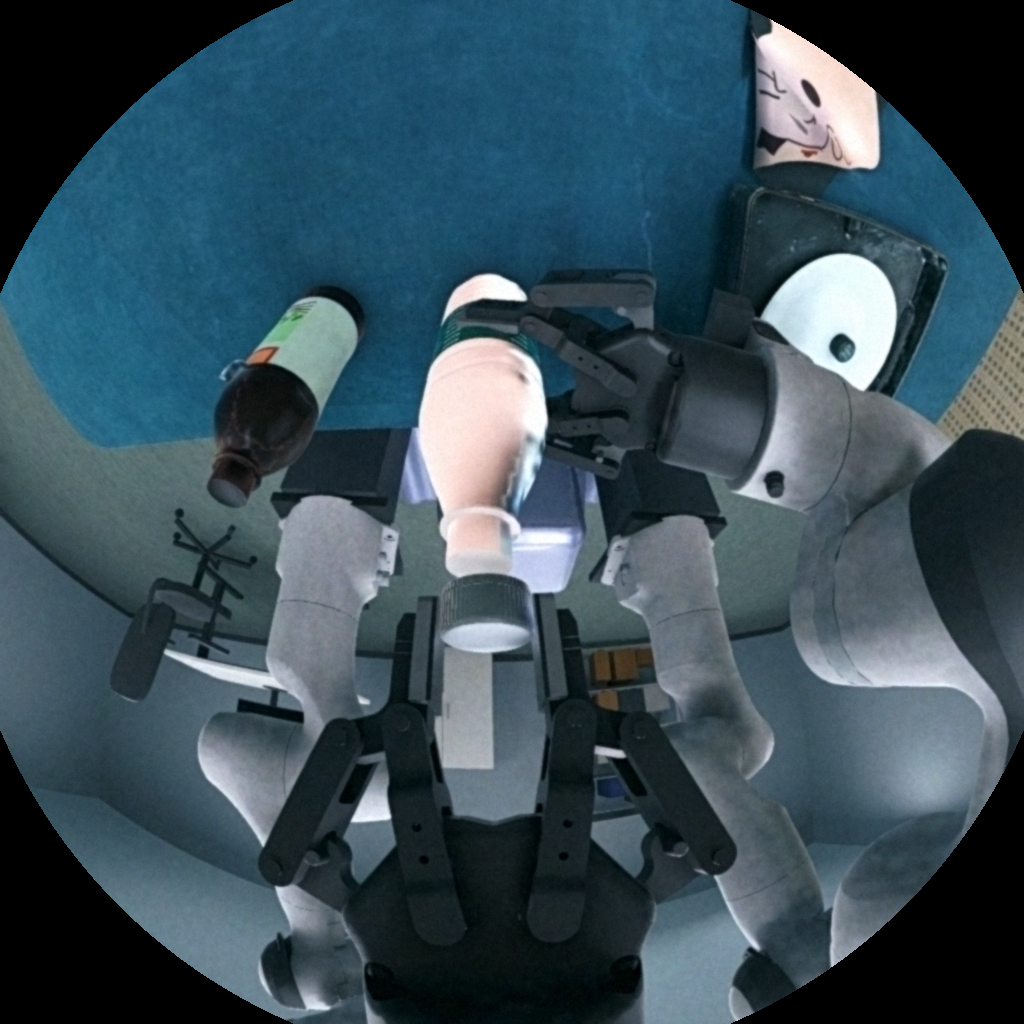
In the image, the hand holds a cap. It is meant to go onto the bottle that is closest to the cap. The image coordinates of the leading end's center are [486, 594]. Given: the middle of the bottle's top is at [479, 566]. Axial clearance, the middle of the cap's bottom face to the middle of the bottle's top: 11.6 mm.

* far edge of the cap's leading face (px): [486, 612]
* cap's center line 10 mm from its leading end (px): [487, 620]
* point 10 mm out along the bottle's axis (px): [478, 591]
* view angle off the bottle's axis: 63°
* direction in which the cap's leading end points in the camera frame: [-0.05, -0.78, 0.62]
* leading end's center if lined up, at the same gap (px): [478, 595]
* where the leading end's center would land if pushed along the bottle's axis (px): [486, 565]

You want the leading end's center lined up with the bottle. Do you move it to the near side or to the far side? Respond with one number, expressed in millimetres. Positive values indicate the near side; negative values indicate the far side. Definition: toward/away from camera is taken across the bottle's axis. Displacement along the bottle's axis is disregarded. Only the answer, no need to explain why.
-0.7

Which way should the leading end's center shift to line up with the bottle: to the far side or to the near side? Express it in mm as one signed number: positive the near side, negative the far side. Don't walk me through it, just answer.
-0.7

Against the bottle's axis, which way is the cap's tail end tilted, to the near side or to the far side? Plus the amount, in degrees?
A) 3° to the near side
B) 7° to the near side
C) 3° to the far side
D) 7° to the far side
A

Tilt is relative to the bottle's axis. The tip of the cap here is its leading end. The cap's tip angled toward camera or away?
away
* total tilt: 3°
